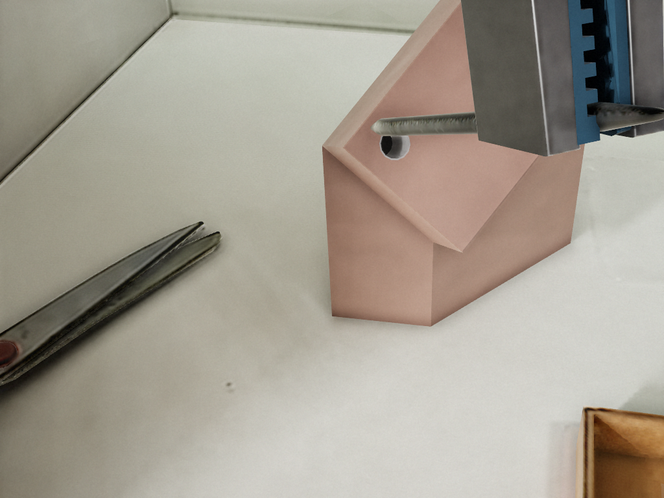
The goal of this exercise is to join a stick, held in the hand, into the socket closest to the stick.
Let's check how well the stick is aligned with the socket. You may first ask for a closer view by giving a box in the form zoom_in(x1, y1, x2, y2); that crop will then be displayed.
zoom_in(300, 60, 440, 200)
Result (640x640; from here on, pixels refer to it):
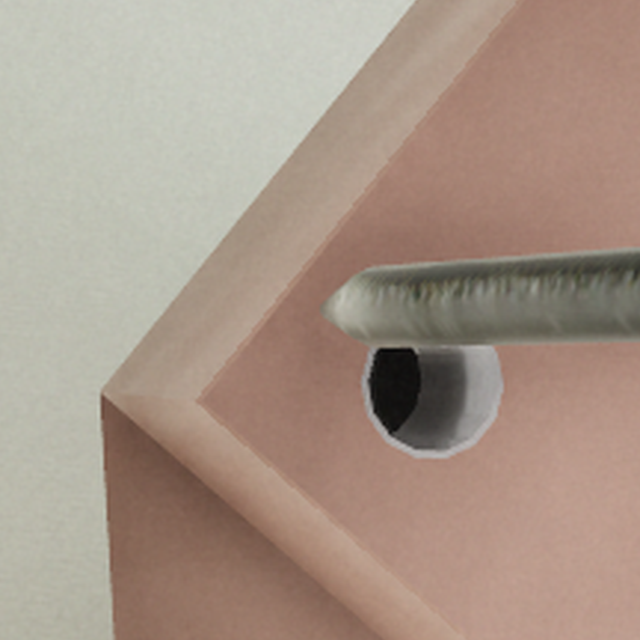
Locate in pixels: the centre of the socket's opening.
(432, 384)
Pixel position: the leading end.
(327, 309)
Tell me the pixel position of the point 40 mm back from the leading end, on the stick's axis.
(600, 297)
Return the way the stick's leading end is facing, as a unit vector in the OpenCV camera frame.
[-0.30, -0.11, 0.95]
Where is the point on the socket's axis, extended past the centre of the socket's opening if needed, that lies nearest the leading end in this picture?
(445, 385)
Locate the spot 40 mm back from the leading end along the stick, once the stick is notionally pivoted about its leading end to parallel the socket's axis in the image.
(561, 313)
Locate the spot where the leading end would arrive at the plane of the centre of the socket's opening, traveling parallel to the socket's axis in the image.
(315, 309)
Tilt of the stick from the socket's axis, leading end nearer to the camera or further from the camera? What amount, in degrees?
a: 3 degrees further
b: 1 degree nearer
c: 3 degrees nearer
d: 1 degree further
c
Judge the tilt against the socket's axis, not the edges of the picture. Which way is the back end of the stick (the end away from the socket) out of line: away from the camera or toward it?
Away from the camera
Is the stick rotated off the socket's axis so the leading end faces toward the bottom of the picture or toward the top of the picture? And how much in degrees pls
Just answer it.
Down, 1 degree
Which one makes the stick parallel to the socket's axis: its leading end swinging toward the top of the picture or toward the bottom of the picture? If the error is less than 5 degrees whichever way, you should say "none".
none
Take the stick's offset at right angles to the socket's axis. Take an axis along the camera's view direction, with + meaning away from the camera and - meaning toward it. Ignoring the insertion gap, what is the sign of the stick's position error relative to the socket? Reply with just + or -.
-
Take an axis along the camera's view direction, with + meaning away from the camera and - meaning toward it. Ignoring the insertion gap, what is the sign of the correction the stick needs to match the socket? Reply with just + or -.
+
